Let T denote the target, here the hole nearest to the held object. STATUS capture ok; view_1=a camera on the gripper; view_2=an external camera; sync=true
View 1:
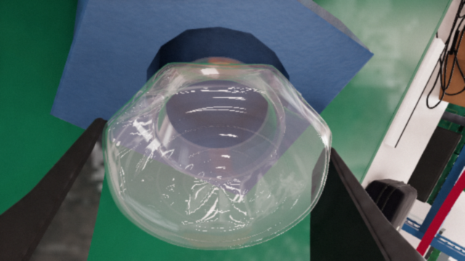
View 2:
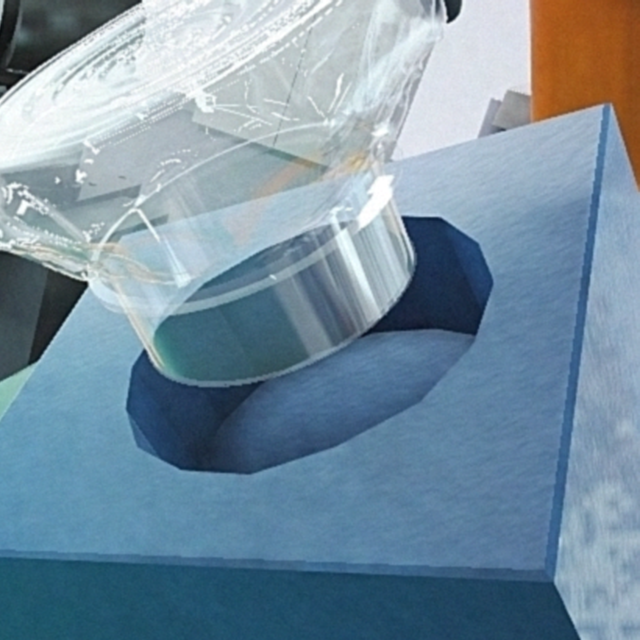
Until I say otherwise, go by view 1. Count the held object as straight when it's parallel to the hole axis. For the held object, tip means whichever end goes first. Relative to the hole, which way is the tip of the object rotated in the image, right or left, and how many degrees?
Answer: Left, 3 degrees
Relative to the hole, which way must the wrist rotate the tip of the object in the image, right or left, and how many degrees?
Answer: Right, 3 degrees
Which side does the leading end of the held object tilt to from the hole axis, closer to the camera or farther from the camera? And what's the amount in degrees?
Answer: 1° farther
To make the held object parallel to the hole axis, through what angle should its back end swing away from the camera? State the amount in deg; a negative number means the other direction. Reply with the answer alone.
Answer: 1
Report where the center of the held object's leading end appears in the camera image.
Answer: (217, 108)
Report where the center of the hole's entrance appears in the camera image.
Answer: (217, 99)
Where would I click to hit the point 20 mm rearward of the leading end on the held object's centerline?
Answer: (218, 138)
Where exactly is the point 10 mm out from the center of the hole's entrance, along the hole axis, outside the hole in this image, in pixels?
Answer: (216, 112)
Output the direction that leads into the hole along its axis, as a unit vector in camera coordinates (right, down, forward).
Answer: [0.01, -0.57, 0.82]
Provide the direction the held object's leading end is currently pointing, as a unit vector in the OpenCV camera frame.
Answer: [-0.05, -0.57, 0.82]
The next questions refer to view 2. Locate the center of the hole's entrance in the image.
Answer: (290, 331)
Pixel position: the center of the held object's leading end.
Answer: (272, 295)
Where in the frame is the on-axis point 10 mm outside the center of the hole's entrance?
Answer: (262, 281)
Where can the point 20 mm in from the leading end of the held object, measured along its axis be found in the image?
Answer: (220, 183)
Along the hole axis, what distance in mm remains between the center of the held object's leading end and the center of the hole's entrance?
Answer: 7.1 mm
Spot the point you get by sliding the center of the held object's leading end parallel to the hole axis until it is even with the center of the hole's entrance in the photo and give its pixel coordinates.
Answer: (291, 330)
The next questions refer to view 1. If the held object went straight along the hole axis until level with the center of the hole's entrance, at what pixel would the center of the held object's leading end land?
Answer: (218, 99)
